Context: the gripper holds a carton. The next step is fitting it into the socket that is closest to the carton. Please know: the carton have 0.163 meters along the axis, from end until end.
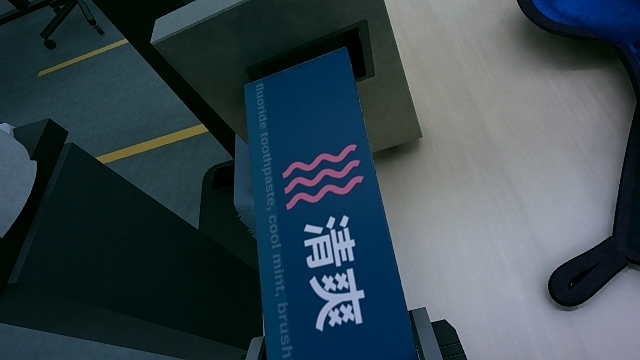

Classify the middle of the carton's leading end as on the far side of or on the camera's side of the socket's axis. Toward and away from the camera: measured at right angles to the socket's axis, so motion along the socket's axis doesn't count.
far side

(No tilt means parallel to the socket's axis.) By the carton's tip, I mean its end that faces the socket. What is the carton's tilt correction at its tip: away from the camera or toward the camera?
The tip needs 9° away from the camera.

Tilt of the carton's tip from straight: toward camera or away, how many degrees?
Toward, 9°

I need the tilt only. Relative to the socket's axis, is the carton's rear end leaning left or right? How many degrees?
right, 2 deg

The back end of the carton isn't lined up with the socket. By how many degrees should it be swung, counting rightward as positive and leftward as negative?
-2°
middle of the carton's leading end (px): [300, 84]
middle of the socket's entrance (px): [311, 72]
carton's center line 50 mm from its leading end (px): [313, 175]
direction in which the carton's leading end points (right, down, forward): [-0.13, -0.90, 0.41]
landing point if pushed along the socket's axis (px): [299, 76]
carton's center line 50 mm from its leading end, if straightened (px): [307, 167]
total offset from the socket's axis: 6 mm
